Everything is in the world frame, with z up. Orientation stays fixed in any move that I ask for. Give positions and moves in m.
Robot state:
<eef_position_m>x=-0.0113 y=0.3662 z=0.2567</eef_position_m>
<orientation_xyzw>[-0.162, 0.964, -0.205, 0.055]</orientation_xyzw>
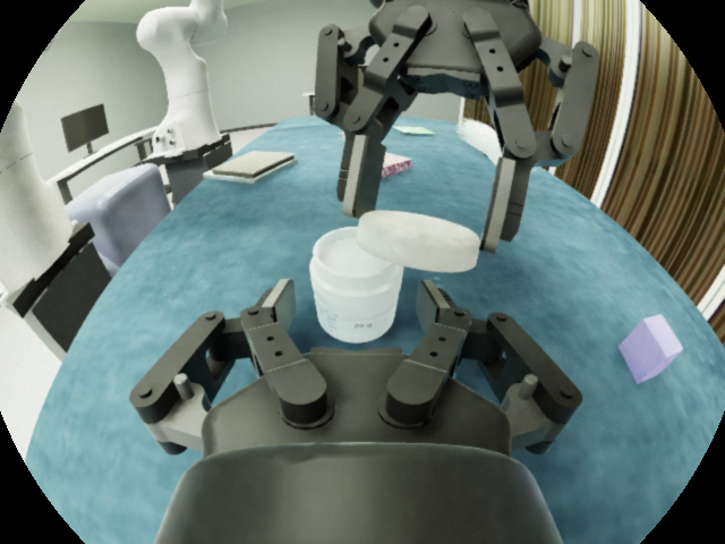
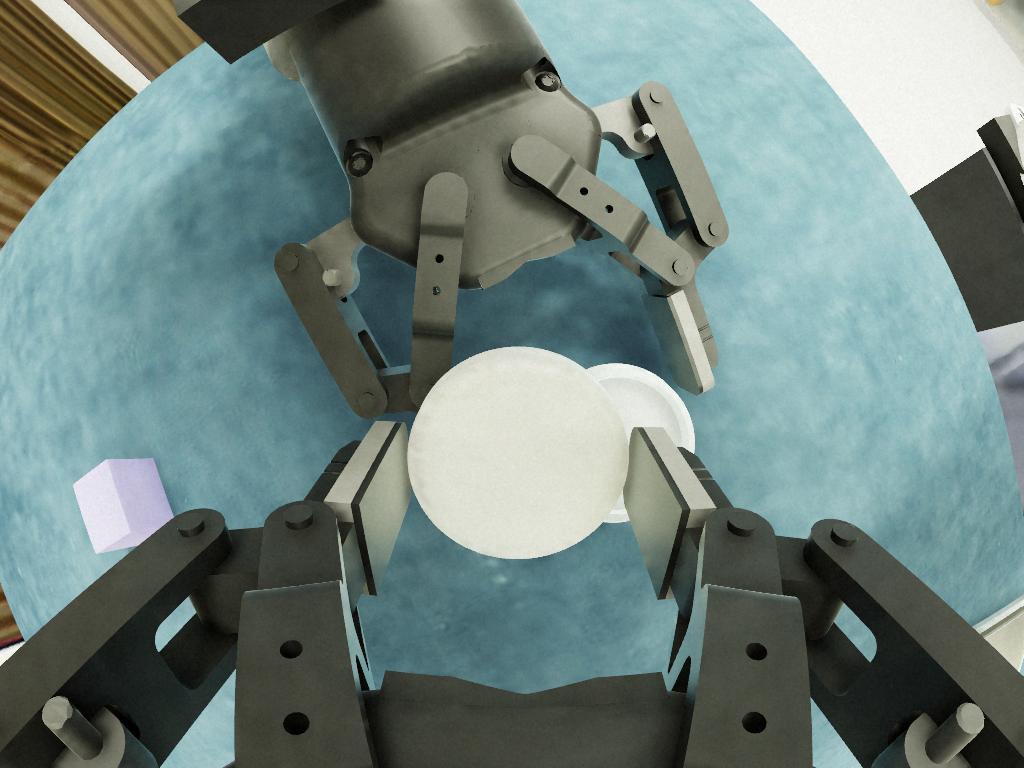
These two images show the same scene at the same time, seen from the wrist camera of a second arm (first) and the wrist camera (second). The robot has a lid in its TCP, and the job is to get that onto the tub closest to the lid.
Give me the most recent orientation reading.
[-0.162, 0.964, -0.205, 0.055]
